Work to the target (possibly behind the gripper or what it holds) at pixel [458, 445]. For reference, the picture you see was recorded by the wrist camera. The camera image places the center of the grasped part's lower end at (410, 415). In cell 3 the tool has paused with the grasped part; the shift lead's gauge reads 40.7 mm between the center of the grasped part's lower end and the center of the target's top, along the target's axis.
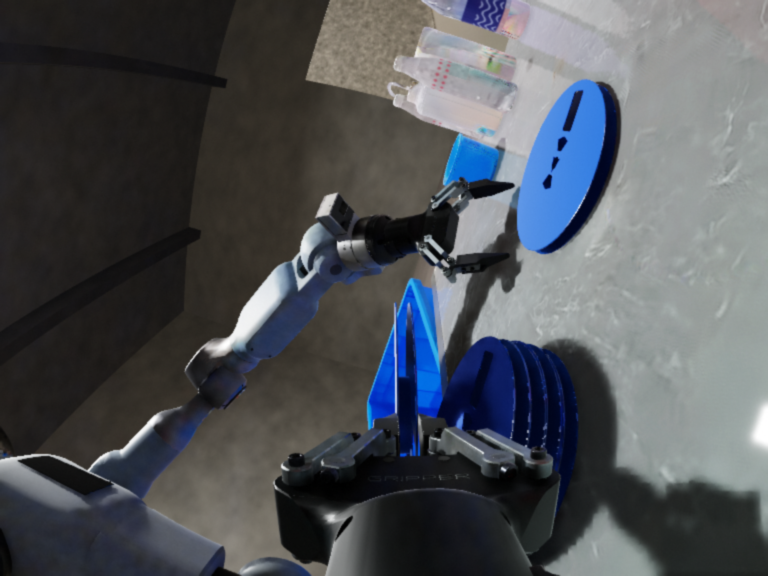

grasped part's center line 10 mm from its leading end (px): (398, 415)
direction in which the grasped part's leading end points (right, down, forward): [1.00, -0.01, -0.02]
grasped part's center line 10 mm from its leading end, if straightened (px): (398, 412)
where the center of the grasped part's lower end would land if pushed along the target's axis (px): (458, 426)
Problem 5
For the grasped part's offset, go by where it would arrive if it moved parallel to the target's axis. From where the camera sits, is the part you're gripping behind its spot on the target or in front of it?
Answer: Behind
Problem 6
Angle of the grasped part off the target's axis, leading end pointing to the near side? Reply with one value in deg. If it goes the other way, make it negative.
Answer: 9
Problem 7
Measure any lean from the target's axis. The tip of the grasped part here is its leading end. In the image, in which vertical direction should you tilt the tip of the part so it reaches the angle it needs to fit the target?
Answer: Down
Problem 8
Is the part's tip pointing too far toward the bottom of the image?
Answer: No
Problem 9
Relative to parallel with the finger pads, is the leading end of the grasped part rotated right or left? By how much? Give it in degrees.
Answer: right, 90 degrees
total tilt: 17 degrees
